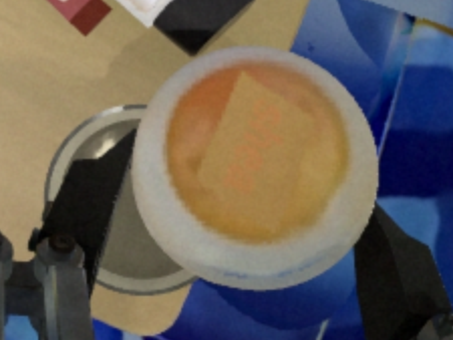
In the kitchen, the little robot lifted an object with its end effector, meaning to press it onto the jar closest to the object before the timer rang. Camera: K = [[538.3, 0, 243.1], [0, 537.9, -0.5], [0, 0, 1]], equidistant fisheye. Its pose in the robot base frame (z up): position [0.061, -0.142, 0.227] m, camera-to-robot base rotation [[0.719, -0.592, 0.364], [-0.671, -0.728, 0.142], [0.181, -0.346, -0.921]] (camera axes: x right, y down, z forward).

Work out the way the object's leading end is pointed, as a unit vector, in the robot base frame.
[-0.12, -0.06, -0.99]

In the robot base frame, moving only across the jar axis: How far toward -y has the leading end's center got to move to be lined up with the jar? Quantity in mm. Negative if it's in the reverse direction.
-14.6

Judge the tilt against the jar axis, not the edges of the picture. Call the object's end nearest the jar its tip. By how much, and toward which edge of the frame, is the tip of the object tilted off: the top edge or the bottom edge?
7° toward the bottom edge

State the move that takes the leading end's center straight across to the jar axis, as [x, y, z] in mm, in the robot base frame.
[-29.4, 14.6, 0.0]

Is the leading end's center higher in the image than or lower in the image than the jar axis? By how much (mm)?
9.4 mm higher

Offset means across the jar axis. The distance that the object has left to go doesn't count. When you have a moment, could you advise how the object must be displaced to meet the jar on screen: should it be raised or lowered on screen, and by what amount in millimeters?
Lowered, 9.4 mm

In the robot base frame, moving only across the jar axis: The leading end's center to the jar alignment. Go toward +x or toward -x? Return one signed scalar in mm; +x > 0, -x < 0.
-29.4

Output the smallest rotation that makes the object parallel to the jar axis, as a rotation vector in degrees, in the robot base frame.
[4, -7, 0]

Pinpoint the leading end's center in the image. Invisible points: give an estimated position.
[249, 171]

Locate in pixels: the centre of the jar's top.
[141, 200]

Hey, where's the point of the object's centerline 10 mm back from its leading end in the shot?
[258, 165]

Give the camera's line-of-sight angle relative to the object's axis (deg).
17

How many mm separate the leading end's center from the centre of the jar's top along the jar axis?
Can't tell exactly from nearly end-on: about 12 to 30 mm. A side view would settle it.

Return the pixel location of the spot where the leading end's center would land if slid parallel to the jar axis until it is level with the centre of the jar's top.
[241, 173]

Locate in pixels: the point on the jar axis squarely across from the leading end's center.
[141, 201]
